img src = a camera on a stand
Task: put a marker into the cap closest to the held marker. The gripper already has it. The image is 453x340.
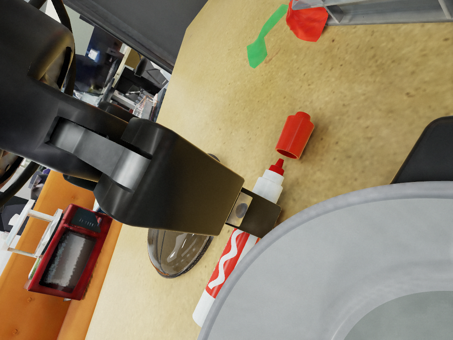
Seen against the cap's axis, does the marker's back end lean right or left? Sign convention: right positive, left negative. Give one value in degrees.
-1

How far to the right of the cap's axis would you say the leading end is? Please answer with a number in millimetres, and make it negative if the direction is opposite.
-1.5

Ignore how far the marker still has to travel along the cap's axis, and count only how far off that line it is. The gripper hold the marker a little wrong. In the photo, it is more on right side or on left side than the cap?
Left side

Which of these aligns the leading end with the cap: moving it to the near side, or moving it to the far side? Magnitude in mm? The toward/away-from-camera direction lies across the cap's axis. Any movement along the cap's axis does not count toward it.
Hard to tell from this view: probably between 3.0 mm to the near side and 9.0 mm to the far side. I'd look again from closer, or from another side.
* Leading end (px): (281,159)
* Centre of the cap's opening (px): (286,153)
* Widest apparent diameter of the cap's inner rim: 21 px
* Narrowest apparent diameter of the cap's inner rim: 5 px
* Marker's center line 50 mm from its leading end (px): (247,232)
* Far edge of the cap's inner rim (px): (285,156)
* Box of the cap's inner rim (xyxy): [276, 149, 296, 158]
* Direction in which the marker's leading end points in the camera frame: [0.43, -0.90, 0.08]
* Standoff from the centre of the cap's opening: 4.8 mm
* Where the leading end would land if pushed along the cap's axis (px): (284,152)
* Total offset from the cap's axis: 2.3 mm
